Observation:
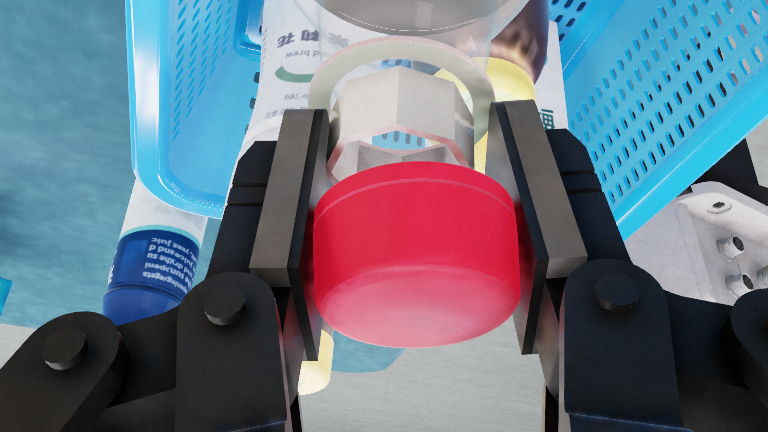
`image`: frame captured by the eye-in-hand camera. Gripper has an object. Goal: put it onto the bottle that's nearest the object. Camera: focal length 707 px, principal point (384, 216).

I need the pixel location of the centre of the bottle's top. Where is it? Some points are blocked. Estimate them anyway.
(397, 173)
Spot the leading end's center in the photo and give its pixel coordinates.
(413, 219)
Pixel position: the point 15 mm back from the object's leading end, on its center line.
(417, 308)
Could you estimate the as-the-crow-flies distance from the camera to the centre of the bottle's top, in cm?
11.8 cm
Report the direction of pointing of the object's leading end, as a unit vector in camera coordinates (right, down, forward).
[-0.02, -0.85, 0.53]
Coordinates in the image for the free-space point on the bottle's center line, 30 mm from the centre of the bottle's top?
(389, 342)
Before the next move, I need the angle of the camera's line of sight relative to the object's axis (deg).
58 degrees
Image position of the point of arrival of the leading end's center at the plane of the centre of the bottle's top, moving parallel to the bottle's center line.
(415, 161)
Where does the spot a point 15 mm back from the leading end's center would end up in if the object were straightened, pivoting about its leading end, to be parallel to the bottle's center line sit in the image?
(410, 308)
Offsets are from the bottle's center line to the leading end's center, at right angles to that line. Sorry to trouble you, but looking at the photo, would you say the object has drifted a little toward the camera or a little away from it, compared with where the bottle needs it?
toward
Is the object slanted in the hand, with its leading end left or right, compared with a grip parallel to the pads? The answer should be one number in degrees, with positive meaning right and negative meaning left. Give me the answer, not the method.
0
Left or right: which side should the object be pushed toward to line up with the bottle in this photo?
left
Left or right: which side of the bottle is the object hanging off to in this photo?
right
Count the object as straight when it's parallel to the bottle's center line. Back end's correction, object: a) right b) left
b
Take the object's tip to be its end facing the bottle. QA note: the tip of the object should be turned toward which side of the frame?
Right
